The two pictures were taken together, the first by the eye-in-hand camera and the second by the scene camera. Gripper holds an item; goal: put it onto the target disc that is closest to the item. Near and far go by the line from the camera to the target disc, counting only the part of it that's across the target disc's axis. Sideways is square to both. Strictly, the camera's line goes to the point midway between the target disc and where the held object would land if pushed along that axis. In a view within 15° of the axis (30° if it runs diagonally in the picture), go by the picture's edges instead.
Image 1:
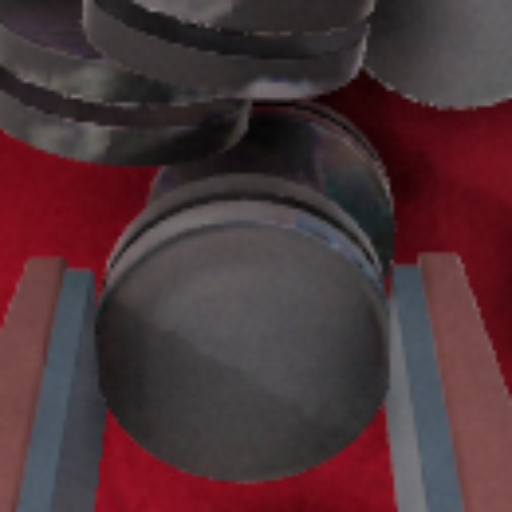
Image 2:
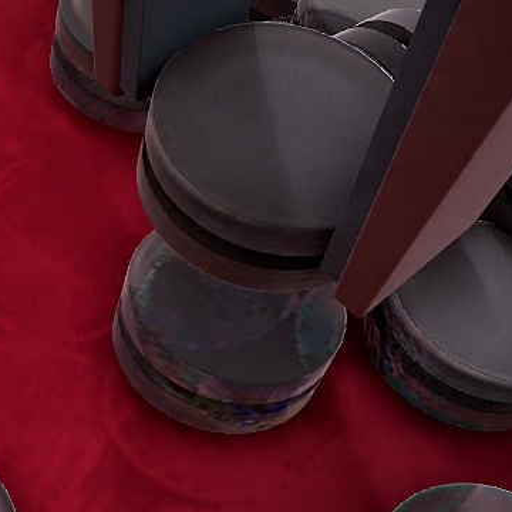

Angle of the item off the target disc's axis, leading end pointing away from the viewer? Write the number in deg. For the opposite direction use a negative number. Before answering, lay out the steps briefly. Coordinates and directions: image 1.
If it were straight, the item would be seen about 21° from end-on
It's seen about 28° from end-on
Its back end leans 28 - 21 = 7° away from the viewer, so its leading end points toward the viewer
Final answer: -7
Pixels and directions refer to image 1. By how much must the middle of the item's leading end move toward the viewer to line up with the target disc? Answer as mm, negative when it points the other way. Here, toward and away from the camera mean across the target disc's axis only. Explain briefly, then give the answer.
Image 1: leading end at (243, 303), target disc at (268, 238)
Image 2: leading end at (260, 188), target disc at (238, 292)
Let g be the gap along the axis, d the offset away from image 1's camera, and s the offset to the right in image 1
s ≈ -1.8 mm
In image 1 it looks 7.9 mm out along the axis: 0.31 g + 0.95 d + 0.02 s = 7.9
In image 2 it looks 13.6 mm out along the axis: 0.69 g - 0.59 d - 0.41 s = 13.6
Solving: g = 20.2 mm, d = 1.8 mm
Final answer: 1.8
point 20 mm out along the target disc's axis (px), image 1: (261, 291)
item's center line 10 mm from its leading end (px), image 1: (243, 345)
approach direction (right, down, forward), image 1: [0.00, -0.33, 0.94]
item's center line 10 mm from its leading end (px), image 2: (281, 136)
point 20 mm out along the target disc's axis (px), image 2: (280, 193)
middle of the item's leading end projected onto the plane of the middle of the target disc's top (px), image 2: (221, 287)
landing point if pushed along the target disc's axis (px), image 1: (252, 249)
